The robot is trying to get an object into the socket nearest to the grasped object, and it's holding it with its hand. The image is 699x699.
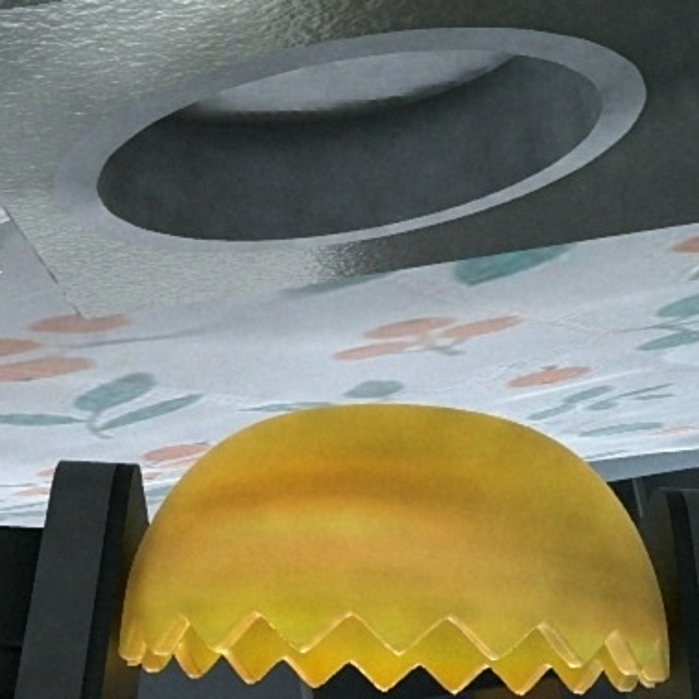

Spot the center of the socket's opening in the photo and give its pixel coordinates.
[350, 160]
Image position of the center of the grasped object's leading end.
[396, 432]
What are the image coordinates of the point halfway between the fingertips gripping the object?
[391, 566]
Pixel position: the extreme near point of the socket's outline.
[333, 61]
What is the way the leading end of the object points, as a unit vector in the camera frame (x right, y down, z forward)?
[0.04, -0.95, 0.30]
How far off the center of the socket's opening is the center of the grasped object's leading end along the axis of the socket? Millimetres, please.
26 mm
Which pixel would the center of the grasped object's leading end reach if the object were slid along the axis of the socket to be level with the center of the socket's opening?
[350, 167]
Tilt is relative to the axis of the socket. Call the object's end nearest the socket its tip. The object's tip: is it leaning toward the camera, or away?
away
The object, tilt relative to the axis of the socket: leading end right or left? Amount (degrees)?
right, 11°
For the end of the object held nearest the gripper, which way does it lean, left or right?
left
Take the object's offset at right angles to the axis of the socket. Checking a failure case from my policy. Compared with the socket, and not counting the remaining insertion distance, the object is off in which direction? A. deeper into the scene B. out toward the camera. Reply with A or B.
A
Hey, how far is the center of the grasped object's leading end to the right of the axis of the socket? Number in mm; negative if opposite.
0
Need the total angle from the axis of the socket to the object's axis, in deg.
13°
